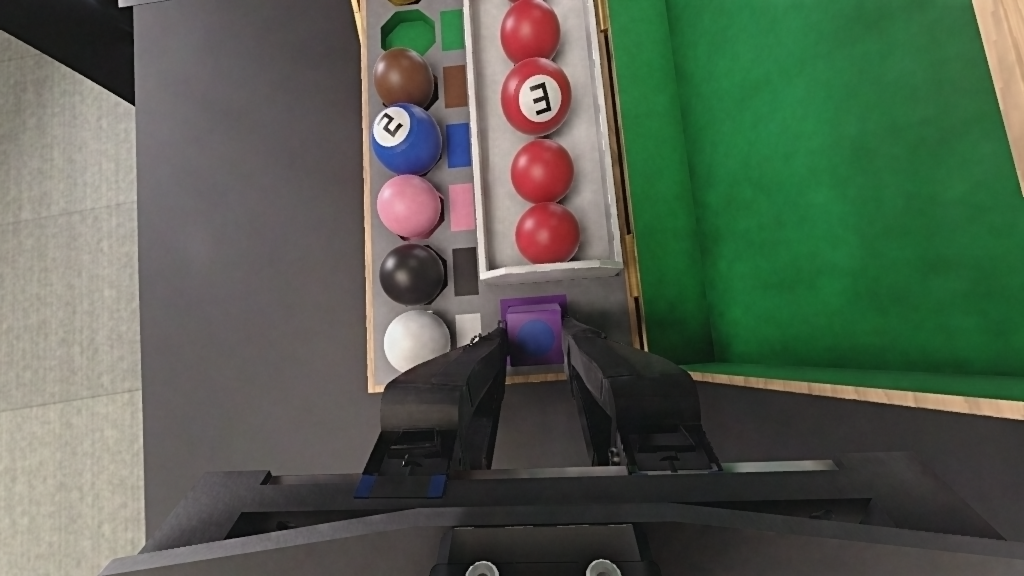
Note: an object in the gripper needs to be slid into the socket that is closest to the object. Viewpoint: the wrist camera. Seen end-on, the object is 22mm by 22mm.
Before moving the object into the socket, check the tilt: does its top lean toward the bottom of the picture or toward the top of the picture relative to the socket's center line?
Down
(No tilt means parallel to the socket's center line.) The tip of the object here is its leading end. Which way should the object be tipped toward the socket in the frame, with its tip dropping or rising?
dropping
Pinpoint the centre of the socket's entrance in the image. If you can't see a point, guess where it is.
[535, 330]
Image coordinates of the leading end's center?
[535, 329]
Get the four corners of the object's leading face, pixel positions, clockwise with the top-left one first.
[509, 306], [558, 303], [561, 351], [513, 354]
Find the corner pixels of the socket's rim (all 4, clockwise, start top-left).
[507, 305], [560, 302], [564, 355], [510, 358]
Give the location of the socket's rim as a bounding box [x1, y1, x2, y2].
[507, 302, 564, 358]
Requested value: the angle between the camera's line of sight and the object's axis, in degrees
10 degrees
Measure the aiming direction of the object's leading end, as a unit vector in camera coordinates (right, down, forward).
[0.06, -0.07, 1.00]
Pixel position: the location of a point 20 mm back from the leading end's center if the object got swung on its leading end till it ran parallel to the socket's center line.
[535, 327]
